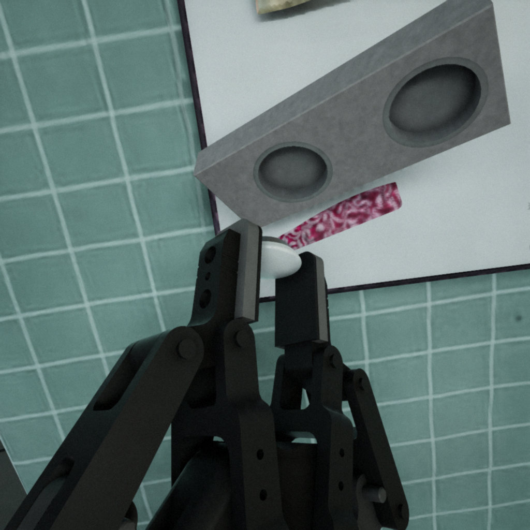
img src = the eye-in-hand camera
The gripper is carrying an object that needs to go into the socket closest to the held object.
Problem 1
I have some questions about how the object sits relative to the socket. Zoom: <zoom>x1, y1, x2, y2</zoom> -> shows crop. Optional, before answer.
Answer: <zoom>150, 60, 380, 290</zoom>
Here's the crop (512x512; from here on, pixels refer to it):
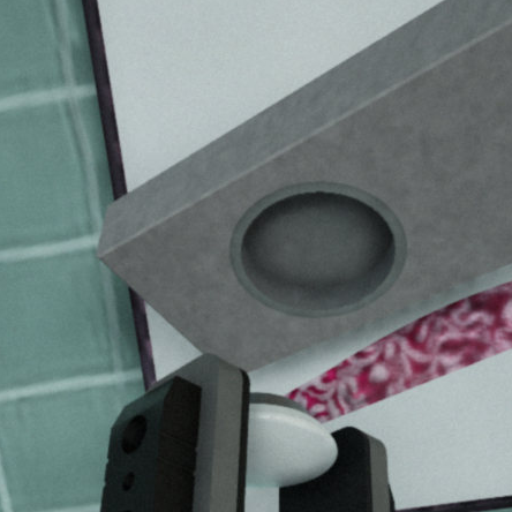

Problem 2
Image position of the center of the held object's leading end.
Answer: (257, 418)

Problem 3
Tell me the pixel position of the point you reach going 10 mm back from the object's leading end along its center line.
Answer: (255, 467)

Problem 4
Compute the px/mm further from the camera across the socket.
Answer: 3.9

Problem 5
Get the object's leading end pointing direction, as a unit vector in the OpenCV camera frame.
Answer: [0.02, -0.90, 0.43]

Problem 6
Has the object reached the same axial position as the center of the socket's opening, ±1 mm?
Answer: no

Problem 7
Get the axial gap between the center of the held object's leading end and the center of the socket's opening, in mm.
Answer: 32.8

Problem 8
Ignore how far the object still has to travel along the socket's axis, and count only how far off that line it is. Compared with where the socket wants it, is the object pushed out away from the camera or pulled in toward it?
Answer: Pushed out

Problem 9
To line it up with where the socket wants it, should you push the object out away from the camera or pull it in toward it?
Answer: Pull in

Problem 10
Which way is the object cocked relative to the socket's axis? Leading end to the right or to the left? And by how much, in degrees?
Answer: 1° left

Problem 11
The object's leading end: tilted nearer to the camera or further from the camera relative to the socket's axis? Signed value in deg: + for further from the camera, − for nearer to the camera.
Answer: -8

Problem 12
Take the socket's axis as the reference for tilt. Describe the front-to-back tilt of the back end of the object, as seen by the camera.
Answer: Leaning away from the camera
